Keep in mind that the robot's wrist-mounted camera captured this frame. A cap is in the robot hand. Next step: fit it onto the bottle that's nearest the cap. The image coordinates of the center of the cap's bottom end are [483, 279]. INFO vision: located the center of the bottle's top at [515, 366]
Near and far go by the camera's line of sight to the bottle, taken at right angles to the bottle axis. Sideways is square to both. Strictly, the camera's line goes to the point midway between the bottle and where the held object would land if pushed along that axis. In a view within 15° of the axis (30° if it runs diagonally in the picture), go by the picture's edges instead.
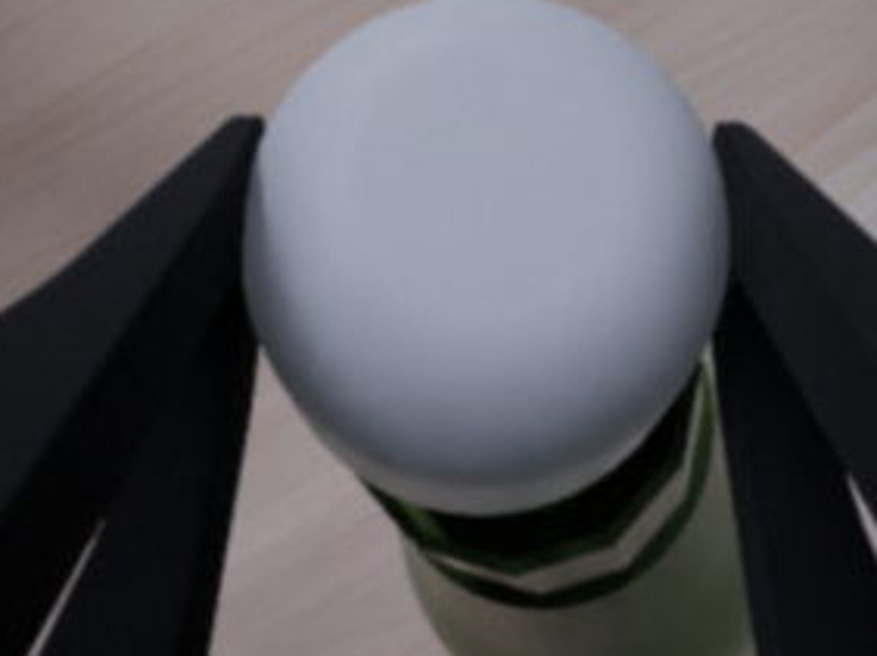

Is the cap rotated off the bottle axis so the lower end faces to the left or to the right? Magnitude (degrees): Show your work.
Lower end at [483, 279]
30 mm back along its center line: [493, 181]
If it were straight, that would be at [430, 177]
The difference has a component of 52.8 px to the right
At about 12.41 px/mm, that's 52.8 / 12.41 = 4.3 mm
Its tail end leans asin(4.3 / 30) = 8° that way, so its lower end points to the left
Final answer: left, 8°

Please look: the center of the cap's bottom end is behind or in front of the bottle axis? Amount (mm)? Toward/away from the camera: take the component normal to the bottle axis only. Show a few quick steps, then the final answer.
Lower end at [483, 279], bottle at [515, 366]
Gap along the axis ≈ 5.2 mm
Pushed straight on, it lands at [490, 293]
Its miss has a component of 75.0 px away from the viewer
Scale that way ≈ 9.67 px/mm
Offset = 75.0 / 9.67 = 7.8 mm
Final answer: behind, 7.8 mm

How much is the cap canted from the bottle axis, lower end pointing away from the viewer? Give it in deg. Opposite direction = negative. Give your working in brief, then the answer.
Lower end at [483, 279]
30 mm back along its center line: [493, 181]
If it were straight, that would be at [430, 177]
The difference has a component of 32.4 px toward the viewer
At about 11.54 px/mm, that's 32.4 / 11.54 = 2.8 mm
Its tail end leans asin(2.8 / 30) = 5° that way, so its lower end points away from the viewer
Final answer: 5

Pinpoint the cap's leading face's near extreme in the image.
[591, 484]

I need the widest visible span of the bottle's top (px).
386 px

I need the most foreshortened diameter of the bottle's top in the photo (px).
359 px

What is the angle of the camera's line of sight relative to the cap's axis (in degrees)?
15°

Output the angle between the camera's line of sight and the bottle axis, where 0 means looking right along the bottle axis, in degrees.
14°

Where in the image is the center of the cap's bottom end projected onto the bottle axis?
[508, 355]

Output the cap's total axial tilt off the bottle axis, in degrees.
10°
